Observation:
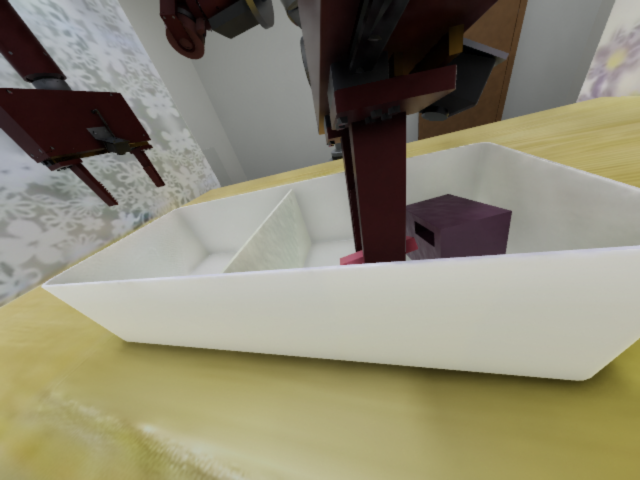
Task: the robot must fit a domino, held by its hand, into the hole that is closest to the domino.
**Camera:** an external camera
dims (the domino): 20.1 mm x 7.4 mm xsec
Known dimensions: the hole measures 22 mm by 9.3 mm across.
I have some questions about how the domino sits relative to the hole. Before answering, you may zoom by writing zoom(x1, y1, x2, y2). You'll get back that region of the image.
zoom(300, 160, 450, 310)
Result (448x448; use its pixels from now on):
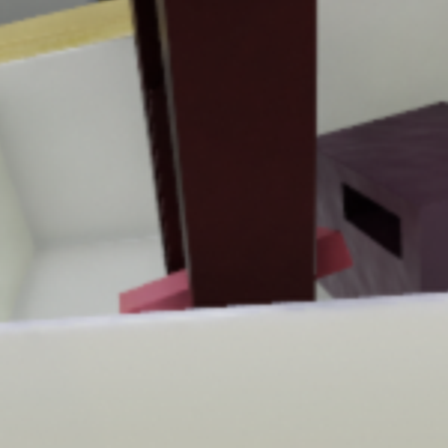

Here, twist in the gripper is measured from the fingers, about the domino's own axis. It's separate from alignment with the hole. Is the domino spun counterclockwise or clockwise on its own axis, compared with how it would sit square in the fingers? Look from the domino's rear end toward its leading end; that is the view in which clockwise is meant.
counterclockwise

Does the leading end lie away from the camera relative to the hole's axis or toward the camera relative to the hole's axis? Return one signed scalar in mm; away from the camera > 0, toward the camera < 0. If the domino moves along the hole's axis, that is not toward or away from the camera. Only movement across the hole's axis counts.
1.2

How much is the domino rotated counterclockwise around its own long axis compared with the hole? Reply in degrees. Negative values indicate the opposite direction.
20

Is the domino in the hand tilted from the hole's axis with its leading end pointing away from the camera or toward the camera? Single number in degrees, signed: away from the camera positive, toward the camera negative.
-4

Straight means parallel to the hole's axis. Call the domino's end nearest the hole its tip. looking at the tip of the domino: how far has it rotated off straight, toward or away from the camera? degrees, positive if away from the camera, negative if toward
-4°

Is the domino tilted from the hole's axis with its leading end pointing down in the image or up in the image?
up

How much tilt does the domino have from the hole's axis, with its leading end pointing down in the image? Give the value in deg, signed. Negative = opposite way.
-6

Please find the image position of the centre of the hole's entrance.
(369, 218)

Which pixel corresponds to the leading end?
(328, 242)

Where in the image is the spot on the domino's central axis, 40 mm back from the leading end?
(147, 310)

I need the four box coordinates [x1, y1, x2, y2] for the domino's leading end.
[305, 223, 354, 266]

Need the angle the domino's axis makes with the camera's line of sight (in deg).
73°

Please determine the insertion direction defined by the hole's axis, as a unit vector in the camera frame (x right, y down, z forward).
[0.96, -0.26, -0.07]

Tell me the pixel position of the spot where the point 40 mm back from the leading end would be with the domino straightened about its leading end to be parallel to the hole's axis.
(141, 291)

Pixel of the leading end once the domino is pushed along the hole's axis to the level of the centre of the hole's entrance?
(371, 231)
